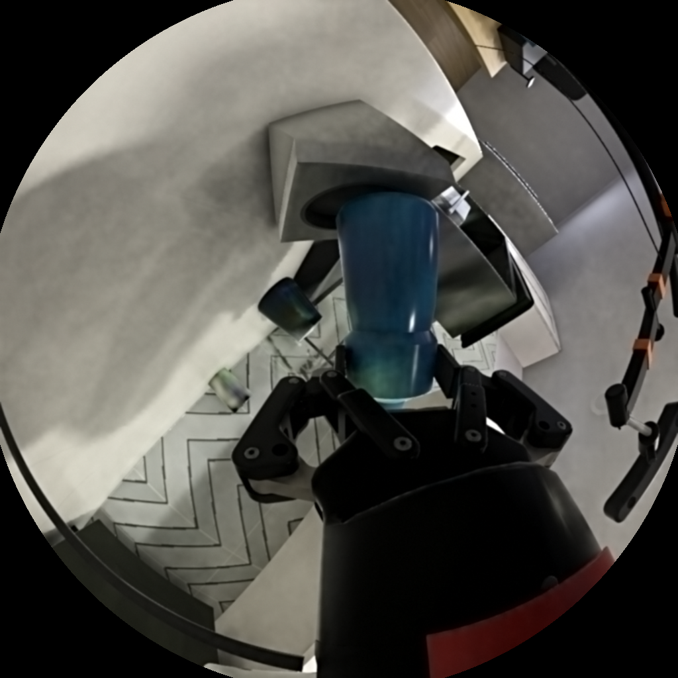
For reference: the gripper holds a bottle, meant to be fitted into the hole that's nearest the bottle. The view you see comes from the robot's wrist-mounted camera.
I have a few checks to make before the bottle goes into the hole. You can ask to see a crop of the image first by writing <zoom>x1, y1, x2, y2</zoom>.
<zoom>170, 40, 540, 410</zoom>
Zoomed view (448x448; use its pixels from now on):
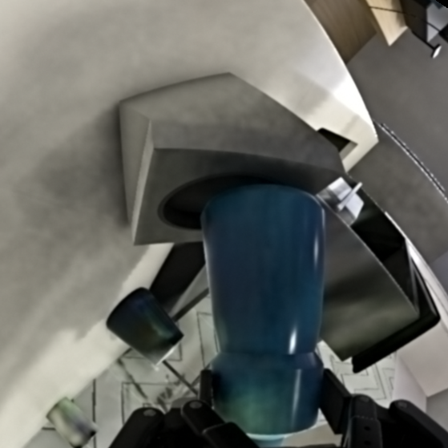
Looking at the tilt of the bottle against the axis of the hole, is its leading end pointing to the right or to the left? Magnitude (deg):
8° right
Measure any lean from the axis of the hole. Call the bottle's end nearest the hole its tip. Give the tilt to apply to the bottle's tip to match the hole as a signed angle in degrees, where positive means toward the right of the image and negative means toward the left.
-8°
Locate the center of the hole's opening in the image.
(224, 206)
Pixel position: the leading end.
(262, 209)
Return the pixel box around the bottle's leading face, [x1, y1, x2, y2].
[204, 183, 320, 228]
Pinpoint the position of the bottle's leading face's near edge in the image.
(261, 183)
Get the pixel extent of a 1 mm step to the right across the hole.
1.7
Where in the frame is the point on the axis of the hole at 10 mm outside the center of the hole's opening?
(226, 221)
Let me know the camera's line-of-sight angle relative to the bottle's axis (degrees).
67
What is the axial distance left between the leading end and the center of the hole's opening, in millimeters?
6.5
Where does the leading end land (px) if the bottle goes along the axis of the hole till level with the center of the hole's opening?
(260, 200)
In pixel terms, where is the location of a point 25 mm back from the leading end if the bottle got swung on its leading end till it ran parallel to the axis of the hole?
(270, 248)
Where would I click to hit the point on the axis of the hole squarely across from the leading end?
(225, 216)
